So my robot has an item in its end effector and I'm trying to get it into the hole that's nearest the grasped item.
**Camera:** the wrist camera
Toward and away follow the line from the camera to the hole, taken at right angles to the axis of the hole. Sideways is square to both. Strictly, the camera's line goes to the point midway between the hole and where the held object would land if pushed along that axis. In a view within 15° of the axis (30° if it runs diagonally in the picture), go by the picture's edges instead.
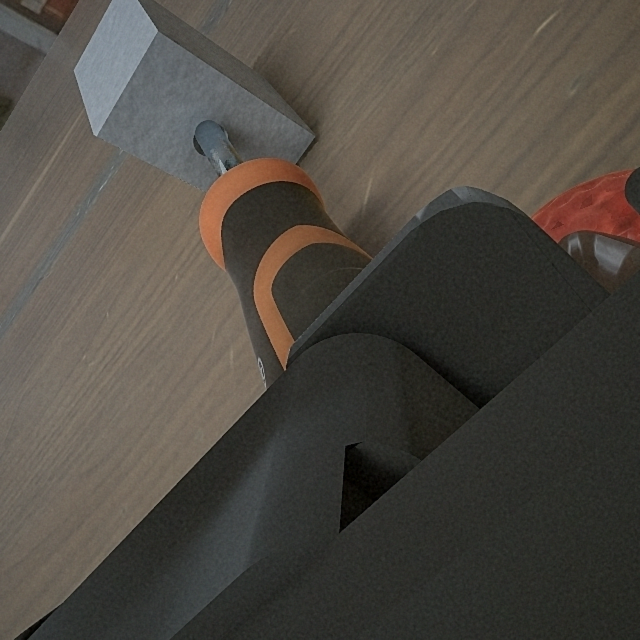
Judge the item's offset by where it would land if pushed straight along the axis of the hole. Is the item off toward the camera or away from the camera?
toward the camera

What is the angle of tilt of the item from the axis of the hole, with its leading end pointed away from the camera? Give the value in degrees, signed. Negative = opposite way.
-2

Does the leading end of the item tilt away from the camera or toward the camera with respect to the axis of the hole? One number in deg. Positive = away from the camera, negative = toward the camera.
-2

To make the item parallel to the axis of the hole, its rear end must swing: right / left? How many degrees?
0°
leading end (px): (207, 132)
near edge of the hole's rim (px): (201, 125)
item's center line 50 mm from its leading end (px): (259, 214)
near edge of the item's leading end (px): (201, 121)
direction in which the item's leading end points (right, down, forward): [-0.39, -0.63, 0.68]
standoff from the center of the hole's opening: 1 mm
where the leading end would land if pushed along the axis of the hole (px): (206, 130)
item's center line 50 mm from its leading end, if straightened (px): (256, 211)
